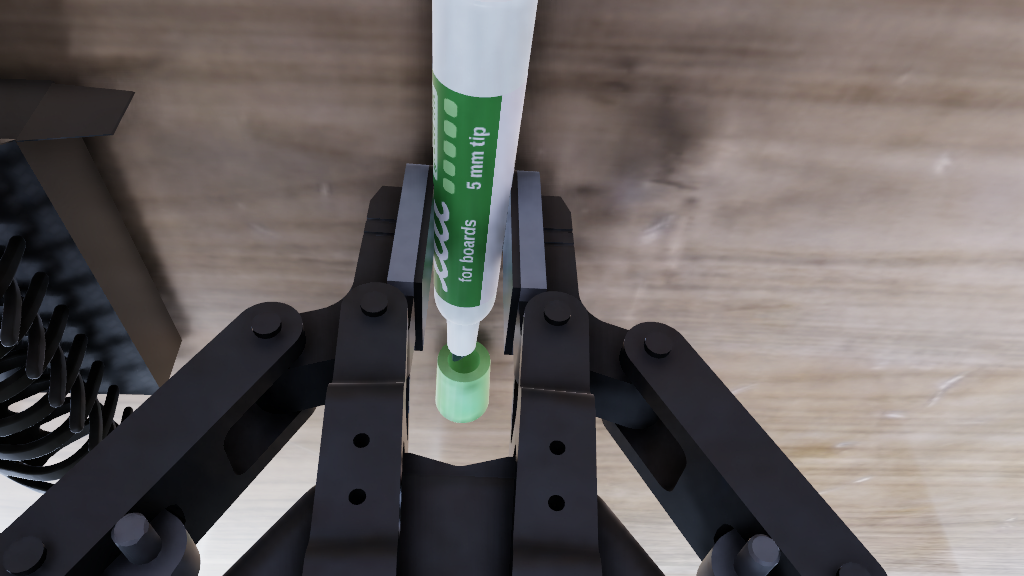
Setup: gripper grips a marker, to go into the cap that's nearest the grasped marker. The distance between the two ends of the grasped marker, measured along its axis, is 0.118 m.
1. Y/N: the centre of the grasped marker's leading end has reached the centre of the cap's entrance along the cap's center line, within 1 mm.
no
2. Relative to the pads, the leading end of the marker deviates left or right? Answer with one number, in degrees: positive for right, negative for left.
0
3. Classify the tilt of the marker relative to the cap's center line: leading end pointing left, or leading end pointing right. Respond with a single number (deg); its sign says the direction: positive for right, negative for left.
-1
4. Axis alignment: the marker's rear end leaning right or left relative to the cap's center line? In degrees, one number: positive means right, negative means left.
1
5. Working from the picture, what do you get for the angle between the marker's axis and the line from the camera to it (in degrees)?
33°
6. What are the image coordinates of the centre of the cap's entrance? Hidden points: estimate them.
(463, 359)
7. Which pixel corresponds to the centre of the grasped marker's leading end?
(457, 359)
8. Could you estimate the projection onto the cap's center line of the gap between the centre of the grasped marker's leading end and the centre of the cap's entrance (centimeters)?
0.30 cm
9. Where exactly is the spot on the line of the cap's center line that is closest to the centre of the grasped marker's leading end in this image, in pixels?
(464, 354)
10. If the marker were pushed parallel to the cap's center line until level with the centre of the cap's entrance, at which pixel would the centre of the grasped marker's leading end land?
(457, 364)
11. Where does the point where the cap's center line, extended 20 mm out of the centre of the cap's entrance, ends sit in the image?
(465, 319)
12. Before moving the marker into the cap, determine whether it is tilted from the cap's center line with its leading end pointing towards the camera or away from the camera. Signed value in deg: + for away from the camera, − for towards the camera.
0
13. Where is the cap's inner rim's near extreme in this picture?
(463, 373)
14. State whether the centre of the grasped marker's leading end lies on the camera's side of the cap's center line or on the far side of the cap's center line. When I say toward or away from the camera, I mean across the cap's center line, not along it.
camera's side
